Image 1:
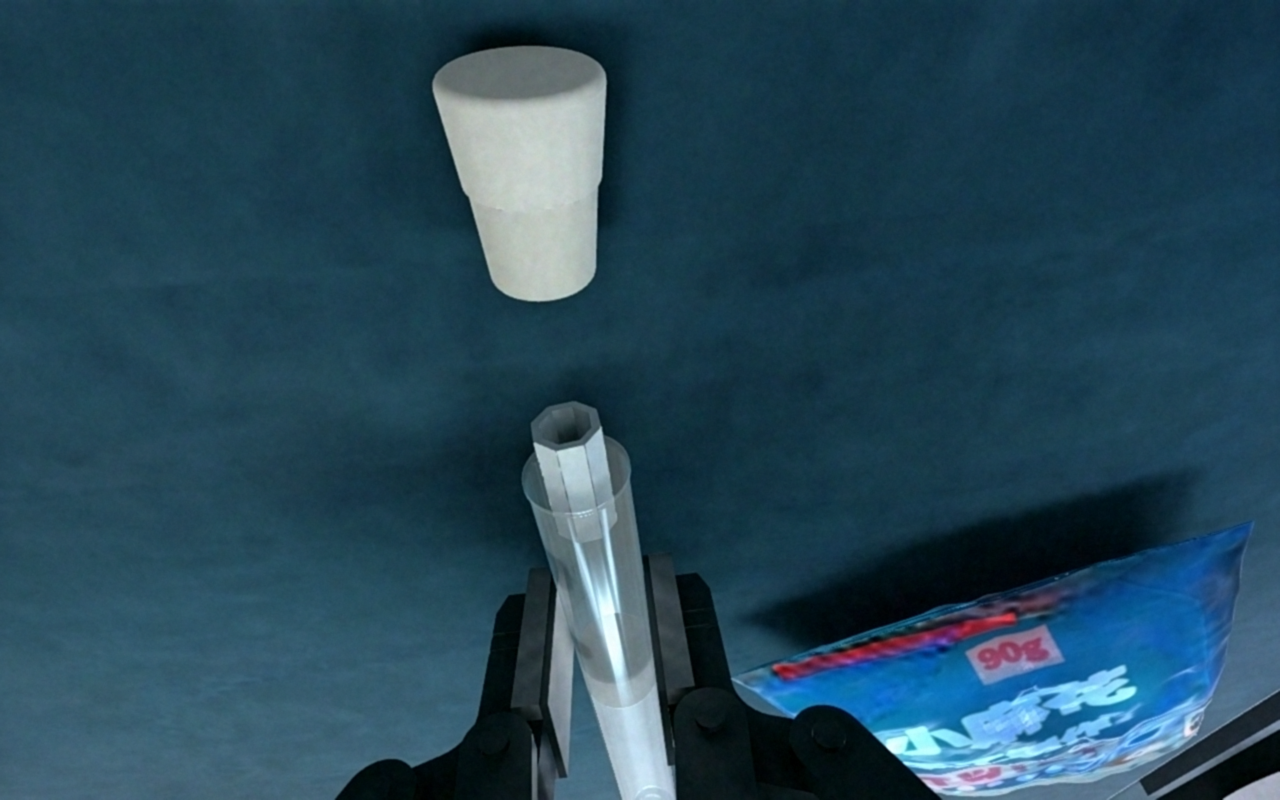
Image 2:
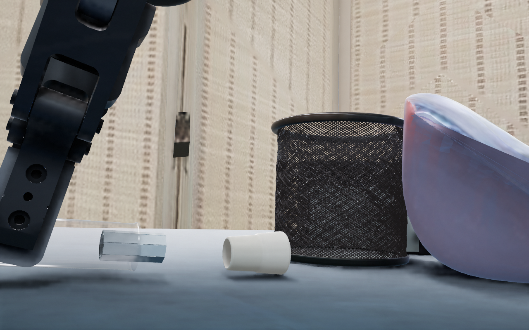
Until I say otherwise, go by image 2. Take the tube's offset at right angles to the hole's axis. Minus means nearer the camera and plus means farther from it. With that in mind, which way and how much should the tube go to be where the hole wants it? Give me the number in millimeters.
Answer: +0.9 mm
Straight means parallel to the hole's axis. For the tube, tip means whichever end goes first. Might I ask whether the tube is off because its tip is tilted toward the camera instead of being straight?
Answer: No
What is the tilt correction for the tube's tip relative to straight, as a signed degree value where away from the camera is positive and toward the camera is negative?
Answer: -5°
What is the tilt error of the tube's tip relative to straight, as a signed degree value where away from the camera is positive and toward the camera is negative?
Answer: +5°
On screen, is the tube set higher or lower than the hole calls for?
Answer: higher
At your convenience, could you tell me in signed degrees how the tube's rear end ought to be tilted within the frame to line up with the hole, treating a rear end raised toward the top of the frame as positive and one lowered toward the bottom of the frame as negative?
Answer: -3°
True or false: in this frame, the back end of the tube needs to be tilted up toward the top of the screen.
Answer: False
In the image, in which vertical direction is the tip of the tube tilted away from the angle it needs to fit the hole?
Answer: Down
